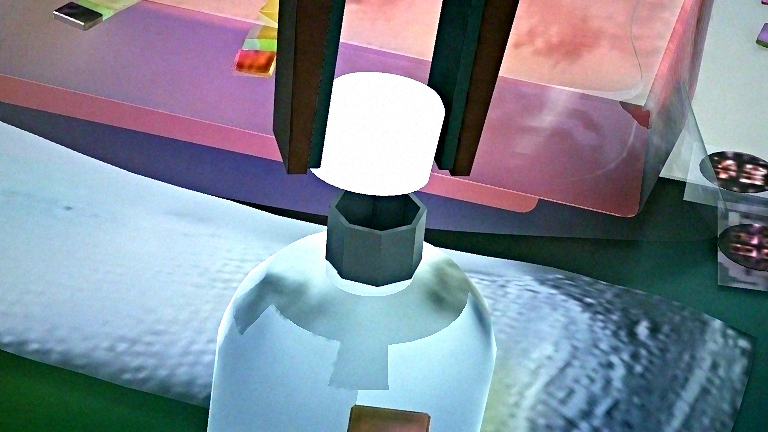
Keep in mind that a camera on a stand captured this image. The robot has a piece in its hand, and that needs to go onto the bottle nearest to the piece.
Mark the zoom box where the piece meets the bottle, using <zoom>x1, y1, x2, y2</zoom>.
<zoom>180, 50, 480, 350</zoom>
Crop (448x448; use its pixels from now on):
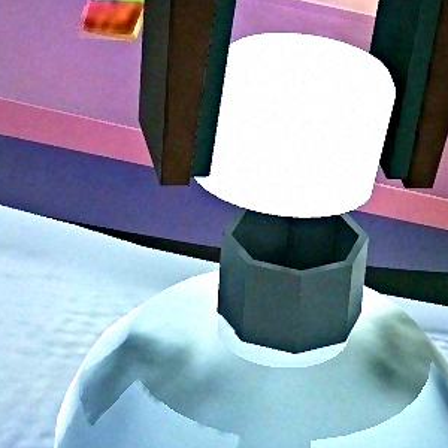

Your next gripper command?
Tilt the piece's tail end 3.7° left and 6.5° towards the camera, pivoting on its lower end. Shift the piece 3 mm right and 13 mm away from the camera. Then guide it straight on.
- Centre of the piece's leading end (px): (281, 176)
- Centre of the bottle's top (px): (294, 235)
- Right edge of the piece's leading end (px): (373, 188)
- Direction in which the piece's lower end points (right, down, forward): [-0.14, 0.89, 0.44]
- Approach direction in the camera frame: [-0.07, 0.84, 0.54]
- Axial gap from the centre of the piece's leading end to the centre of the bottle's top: 19 mm
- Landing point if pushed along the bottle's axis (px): (274, 278)
